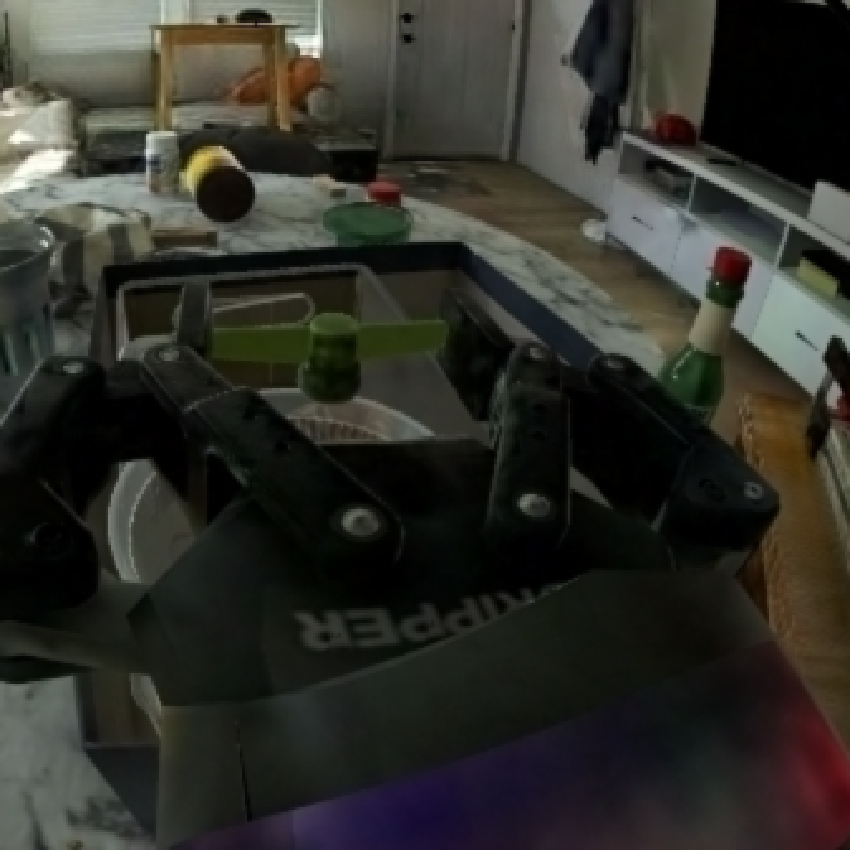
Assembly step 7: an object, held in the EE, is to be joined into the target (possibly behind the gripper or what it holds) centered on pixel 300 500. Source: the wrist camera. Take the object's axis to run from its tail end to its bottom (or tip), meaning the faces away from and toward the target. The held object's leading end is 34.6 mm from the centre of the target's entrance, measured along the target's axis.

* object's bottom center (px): (328, 389)
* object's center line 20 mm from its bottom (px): (334, 329)
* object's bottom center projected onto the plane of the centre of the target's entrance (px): (319, 475)
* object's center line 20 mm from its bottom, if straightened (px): (334, 328)
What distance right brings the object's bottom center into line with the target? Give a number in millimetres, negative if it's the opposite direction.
-5
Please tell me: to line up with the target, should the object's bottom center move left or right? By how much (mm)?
left, 5 mm
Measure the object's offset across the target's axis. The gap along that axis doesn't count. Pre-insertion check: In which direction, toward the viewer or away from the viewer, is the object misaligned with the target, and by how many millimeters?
Away from the viewer, 12 mm
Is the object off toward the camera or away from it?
away
